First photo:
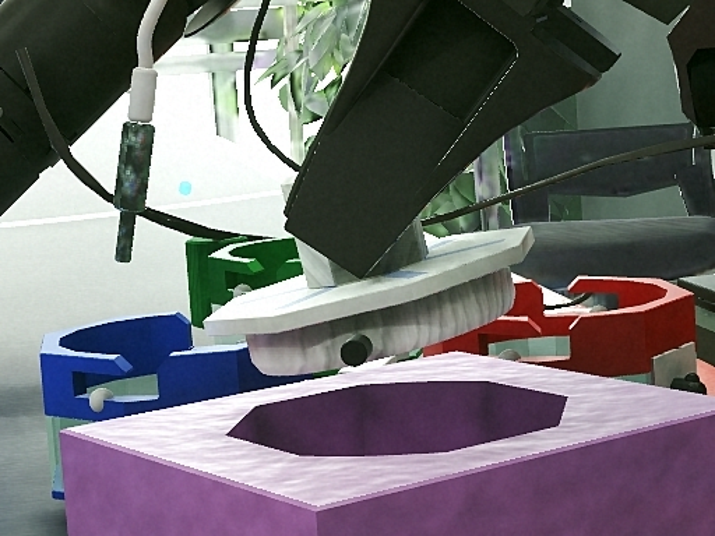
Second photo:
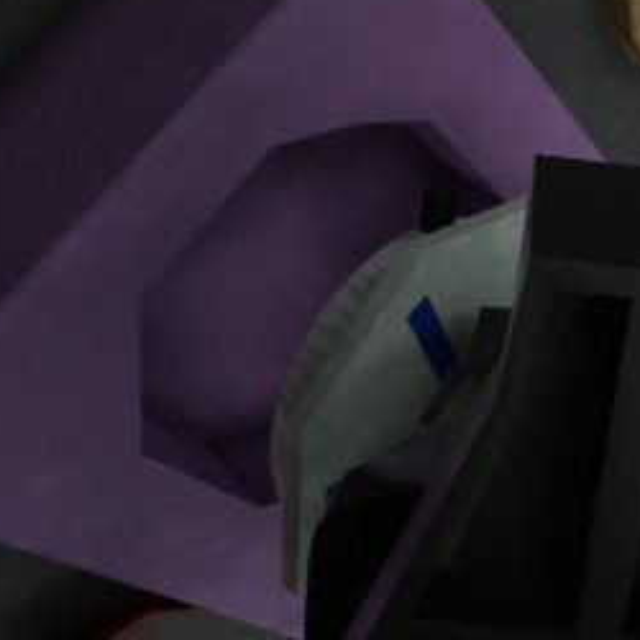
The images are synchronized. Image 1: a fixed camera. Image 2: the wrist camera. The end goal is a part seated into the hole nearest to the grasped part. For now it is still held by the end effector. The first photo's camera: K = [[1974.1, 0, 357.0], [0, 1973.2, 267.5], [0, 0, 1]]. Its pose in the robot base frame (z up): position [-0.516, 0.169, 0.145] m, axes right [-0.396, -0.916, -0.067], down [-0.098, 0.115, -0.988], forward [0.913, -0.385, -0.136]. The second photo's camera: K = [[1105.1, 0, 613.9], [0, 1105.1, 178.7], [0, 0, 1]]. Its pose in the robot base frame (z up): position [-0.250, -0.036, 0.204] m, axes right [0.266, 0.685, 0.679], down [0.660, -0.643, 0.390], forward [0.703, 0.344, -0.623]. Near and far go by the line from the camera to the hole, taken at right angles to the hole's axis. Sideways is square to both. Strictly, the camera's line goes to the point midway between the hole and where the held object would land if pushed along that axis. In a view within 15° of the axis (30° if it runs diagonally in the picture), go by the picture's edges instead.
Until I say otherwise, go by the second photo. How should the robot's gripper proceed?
Swing the part's back end 9° toward the bottom of the picture and 7° toward the viewer, pivoting on its leading end. Shift the part 4 mm toward the viewer. Then slide it straight in.
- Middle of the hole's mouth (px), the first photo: (399, 415)
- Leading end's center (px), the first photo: (386, 337)
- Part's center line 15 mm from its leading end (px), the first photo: (370, 276)
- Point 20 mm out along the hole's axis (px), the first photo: (394, 332)
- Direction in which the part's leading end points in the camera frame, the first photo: [0.26, 0.96, 0.11]
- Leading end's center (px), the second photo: (406, 375)
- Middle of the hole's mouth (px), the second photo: (343, 318)
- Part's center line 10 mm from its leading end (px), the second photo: (445, 399)
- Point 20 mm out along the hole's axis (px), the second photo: (401, 370)
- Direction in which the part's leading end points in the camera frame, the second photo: [-0.80, -0.34, 0.49]
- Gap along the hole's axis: 18 mm
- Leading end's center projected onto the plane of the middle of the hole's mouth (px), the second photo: (353, 328)
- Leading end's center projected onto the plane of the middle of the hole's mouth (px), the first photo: (391, 413)

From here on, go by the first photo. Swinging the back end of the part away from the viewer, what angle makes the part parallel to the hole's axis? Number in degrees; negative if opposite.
-1

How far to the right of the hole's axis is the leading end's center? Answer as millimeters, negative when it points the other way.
-2

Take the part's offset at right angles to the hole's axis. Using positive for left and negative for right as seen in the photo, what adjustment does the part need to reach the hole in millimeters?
-2 mm
